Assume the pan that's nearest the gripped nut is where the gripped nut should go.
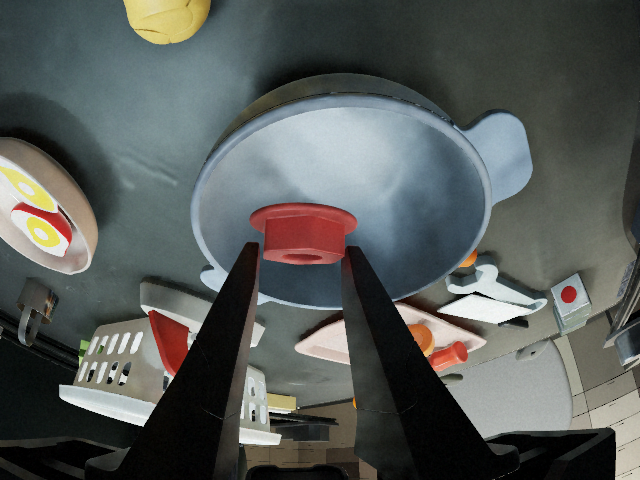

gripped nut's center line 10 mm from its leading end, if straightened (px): (302, 244)
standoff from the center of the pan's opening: 8.5 mm
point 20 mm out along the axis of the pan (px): (347, 285)

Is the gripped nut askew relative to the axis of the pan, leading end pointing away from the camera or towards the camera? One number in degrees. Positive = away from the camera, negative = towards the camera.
-26

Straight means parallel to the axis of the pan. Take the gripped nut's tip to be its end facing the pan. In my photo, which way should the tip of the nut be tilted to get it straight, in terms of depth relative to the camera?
Away from the camera
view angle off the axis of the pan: 51°
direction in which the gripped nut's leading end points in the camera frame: [0.02, -0.97, 0.23]

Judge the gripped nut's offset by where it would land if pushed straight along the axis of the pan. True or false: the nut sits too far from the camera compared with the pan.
False
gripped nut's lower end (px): (303, 219)
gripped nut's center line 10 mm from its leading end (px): (302, 250)
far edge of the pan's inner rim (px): (340, 308)
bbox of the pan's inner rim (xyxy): [199, 107, 483, 307]
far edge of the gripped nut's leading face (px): (308, 233)
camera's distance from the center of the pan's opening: 12.3 cm
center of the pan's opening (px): (343, 241)
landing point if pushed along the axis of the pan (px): (304, 201)

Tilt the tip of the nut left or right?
Left
